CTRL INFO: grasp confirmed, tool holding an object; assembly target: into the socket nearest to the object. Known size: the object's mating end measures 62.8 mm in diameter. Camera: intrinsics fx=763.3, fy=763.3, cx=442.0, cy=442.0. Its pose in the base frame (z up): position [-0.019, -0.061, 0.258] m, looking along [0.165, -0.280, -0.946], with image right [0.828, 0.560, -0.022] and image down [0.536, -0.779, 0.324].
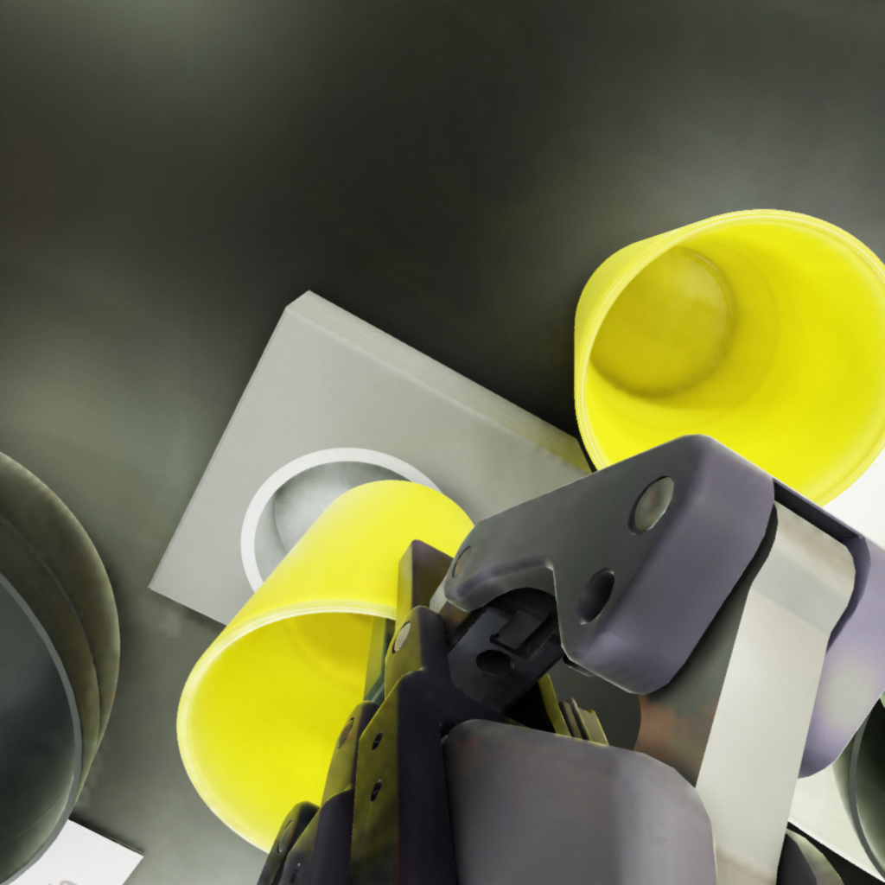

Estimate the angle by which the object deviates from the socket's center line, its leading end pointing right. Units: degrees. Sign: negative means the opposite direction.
2
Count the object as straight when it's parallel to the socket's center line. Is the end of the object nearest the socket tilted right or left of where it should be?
right
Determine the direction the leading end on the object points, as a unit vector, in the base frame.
[0.00, 0.08, -1.00]
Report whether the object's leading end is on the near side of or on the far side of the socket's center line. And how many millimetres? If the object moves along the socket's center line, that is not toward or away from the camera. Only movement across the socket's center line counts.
5 mm to the near side
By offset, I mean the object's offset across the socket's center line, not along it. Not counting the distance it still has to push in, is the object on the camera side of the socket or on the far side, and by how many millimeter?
On the camera side, 5 mm.
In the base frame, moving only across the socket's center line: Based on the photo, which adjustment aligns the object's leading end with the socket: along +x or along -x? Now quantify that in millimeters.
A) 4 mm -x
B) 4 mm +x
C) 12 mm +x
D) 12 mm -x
D
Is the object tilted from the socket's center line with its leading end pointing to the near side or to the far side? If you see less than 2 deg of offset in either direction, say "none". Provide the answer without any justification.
Near side
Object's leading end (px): (397, 555)
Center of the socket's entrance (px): (352, 553)
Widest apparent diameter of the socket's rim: 197 px
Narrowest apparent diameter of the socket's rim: 175 px
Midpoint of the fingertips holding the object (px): (436, 594)
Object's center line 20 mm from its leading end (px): (389, 591)
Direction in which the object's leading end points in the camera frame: [0.07, -0.38, 0.92]
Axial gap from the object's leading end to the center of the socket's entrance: 4 mm
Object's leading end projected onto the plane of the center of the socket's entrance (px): (398, 550)
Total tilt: 4 deg
